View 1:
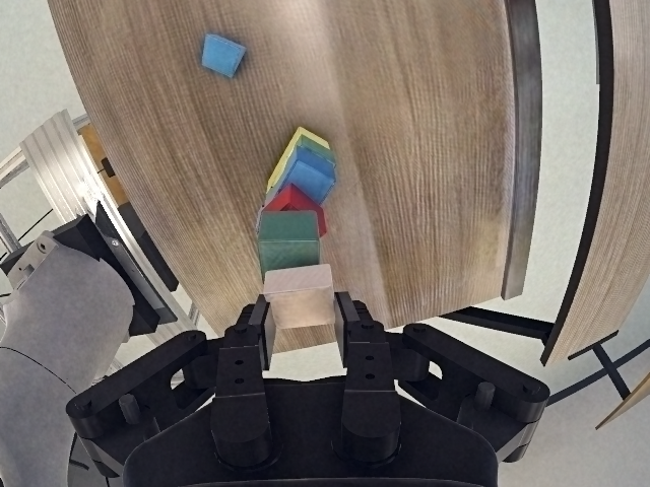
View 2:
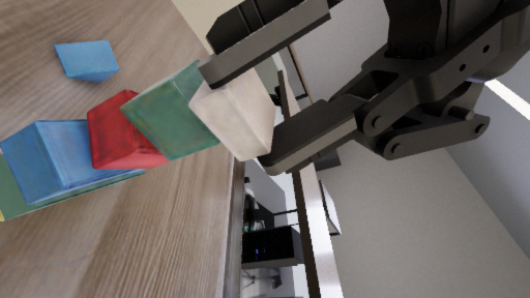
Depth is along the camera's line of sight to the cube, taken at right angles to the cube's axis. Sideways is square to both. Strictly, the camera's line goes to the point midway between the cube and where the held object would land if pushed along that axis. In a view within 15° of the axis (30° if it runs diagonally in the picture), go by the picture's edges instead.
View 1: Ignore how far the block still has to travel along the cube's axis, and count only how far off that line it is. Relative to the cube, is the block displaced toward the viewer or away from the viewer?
Away from the viewer

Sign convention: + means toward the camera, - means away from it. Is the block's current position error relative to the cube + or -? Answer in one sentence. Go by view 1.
The error is -.

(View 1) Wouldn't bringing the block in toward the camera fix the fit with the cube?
Yes

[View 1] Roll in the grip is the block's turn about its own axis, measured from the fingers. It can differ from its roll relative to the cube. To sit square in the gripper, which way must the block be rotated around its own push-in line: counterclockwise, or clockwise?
It must be rotated clockwise, by 8 degrees.

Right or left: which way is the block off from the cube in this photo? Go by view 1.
It's off to the right.

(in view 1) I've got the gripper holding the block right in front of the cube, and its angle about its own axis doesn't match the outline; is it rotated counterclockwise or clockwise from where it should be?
It's rotated 8° counterclockwise from where it should be.

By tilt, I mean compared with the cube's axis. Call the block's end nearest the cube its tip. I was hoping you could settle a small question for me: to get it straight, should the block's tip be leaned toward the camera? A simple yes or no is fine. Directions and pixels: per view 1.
No

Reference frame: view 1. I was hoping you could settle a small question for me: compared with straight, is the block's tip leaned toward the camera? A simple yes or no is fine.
Yes

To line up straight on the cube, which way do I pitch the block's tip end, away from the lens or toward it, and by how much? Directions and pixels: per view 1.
Away from the lens, 6°
